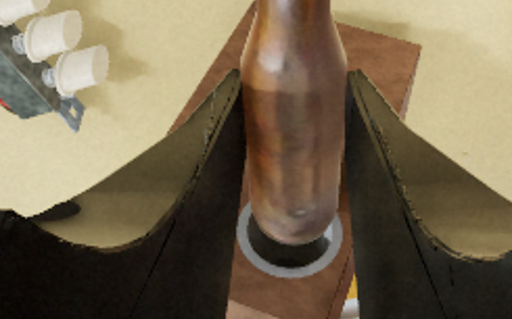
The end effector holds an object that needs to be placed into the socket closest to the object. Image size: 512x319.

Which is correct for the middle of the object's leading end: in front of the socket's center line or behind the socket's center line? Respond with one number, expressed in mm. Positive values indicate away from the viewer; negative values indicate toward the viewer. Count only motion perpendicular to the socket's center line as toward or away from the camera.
-2
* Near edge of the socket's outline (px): [286, 268]
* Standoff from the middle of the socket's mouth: 10 mm
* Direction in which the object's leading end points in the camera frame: [0.01, 0.75, 0.67]
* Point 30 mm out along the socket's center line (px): [296, 155]
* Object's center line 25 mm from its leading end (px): [294, 148]
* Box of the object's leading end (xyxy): [256, 184, 331, 248]

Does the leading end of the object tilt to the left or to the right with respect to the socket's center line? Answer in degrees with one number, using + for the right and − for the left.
3

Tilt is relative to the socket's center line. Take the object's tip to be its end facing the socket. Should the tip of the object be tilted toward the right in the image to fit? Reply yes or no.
no
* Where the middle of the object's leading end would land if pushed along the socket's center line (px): [292, 237]
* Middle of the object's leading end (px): [294, 215]
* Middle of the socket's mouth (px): [289, 229]
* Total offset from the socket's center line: 2 mm
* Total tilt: 3 deg
